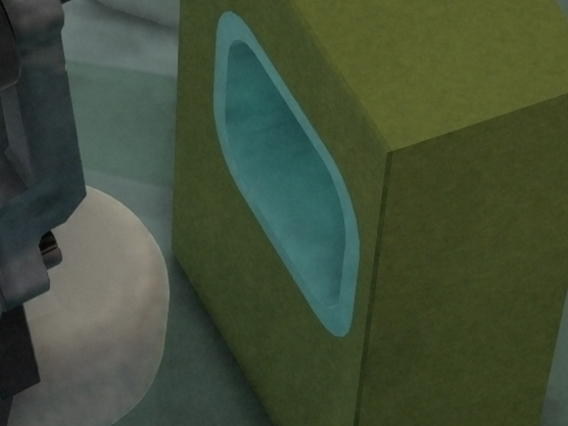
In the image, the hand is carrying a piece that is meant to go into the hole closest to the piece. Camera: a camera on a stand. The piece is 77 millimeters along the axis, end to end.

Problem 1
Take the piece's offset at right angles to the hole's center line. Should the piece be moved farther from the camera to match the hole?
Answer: Yes
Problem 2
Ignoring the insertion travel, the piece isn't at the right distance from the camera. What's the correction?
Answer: Move it farther from the camera.
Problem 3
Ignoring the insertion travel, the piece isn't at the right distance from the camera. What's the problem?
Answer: It's too close to the camera.
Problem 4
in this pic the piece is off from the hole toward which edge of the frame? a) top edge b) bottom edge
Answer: b
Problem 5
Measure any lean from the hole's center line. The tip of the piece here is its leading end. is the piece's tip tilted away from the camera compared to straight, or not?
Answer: yes
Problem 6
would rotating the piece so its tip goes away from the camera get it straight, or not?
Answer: no
